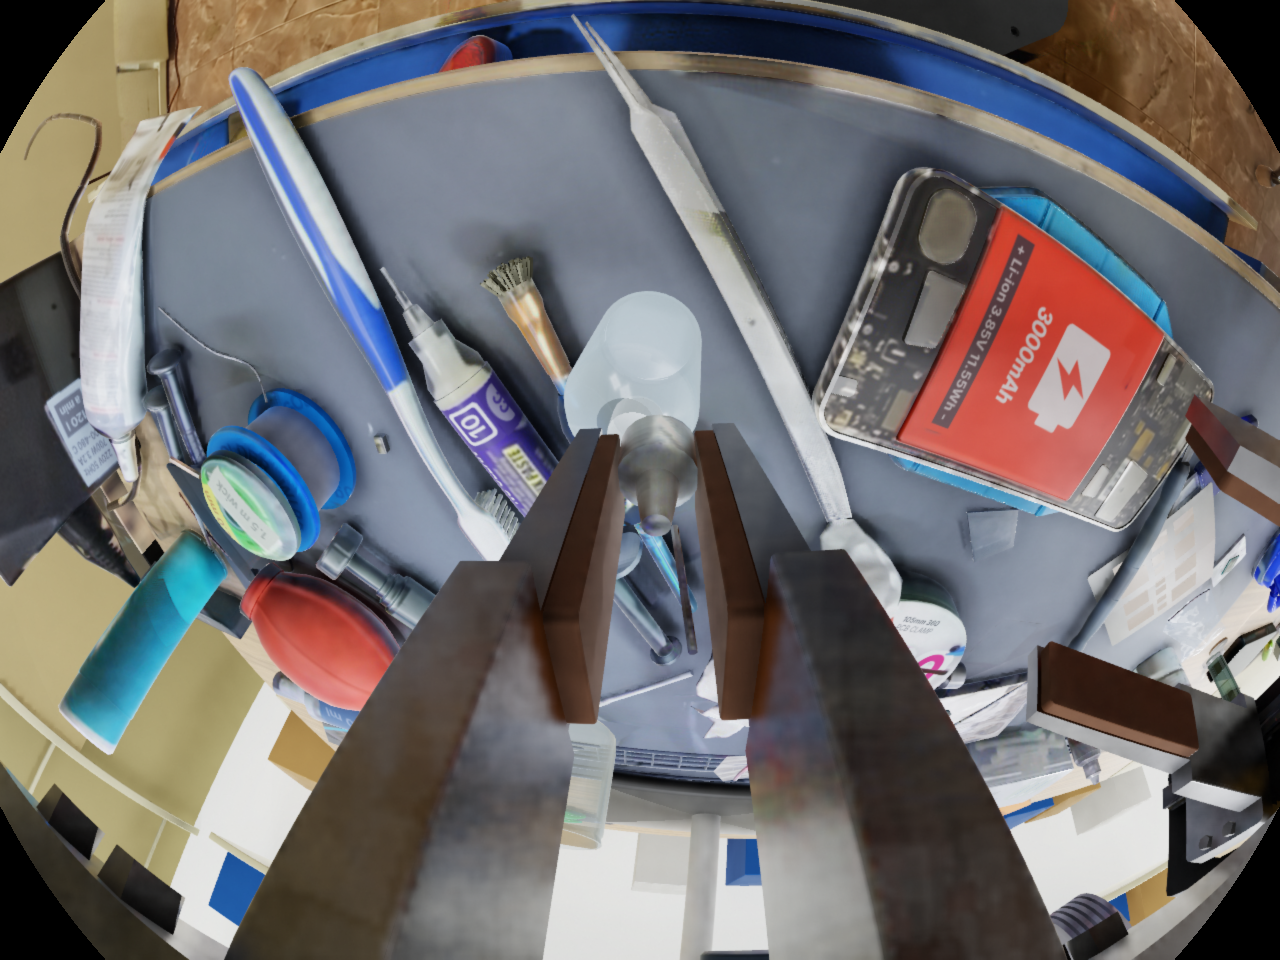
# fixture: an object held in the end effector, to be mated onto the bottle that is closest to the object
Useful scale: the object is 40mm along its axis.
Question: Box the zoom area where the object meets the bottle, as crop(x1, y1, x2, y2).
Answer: crop(510, 320, 760, 570)
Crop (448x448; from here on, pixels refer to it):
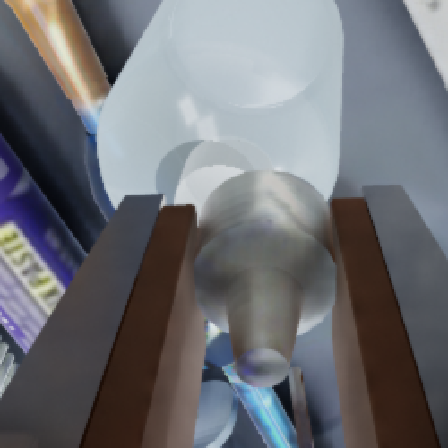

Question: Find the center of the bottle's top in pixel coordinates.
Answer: x=222, y=208

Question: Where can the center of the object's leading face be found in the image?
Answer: x=266, y=229

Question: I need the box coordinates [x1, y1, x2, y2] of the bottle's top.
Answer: [173, 165, 271, 248]

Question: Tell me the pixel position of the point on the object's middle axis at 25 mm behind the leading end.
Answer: x=260, y=415

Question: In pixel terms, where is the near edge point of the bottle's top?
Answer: x=229, y=165

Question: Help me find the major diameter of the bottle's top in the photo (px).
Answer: 97 px

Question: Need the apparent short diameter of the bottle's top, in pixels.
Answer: 81 px

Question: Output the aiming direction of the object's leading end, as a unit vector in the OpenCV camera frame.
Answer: [0.05, -0.59, 0.80]

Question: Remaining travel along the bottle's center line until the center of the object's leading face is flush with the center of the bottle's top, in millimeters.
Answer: 3.3 mm

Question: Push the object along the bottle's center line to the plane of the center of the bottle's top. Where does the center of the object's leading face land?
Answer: x=268, y=210

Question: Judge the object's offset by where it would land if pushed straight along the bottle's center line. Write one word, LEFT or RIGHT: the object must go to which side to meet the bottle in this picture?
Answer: LEFT

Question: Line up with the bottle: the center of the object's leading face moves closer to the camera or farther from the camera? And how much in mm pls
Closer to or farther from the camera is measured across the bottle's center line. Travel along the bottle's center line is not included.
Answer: Farther, 0.7 mm

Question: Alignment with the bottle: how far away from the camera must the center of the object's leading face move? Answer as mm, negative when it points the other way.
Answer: 0.7

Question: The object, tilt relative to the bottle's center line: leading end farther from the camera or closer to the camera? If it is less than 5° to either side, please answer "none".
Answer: none

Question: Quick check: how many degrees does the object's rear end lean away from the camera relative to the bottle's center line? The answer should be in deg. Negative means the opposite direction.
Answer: -1

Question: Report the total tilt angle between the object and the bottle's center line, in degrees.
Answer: 4°
